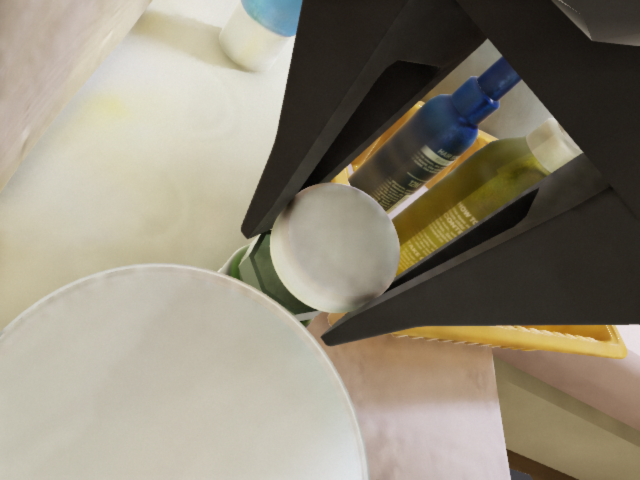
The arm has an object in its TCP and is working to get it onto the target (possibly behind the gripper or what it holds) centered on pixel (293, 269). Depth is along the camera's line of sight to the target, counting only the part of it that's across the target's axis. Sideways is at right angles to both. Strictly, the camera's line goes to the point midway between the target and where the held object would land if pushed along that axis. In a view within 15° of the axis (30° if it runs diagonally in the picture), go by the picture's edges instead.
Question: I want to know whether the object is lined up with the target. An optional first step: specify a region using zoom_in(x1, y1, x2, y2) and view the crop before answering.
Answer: zoom_in(200, 180, 420, 400)
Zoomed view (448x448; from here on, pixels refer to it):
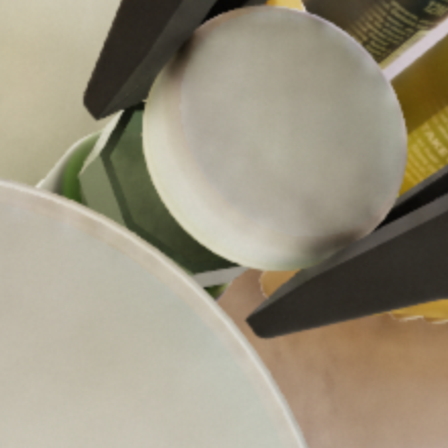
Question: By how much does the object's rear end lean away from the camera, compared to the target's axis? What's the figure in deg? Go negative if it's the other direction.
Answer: -16.3
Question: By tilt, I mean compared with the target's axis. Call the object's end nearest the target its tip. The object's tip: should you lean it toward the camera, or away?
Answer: toward
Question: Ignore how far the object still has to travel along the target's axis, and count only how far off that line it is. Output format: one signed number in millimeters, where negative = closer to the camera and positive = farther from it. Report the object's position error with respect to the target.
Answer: 1.5
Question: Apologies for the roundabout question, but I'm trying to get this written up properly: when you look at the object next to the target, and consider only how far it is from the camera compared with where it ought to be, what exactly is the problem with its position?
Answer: It's too far from the camera
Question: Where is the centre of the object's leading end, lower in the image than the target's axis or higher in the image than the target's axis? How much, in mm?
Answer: 2.8 mm lower
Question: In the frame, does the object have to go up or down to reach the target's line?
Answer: It has to go up in the frame.
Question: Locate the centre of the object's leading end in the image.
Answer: (264, 146)
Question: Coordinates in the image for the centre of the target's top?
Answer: (191, 182)
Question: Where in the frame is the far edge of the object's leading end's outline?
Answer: (339, 79)
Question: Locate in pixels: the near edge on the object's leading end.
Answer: (178, 224)
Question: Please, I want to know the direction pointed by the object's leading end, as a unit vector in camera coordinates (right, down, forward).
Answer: [-0.39, 0.38, 0.84]
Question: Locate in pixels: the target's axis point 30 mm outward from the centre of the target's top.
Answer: (329, 58)
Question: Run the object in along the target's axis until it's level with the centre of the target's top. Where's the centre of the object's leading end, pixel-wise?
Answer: (211, 192)
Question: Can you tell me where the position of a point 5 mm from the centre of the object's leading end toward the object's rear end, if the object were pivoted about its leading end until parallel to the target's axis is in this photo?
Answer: (287, 126)
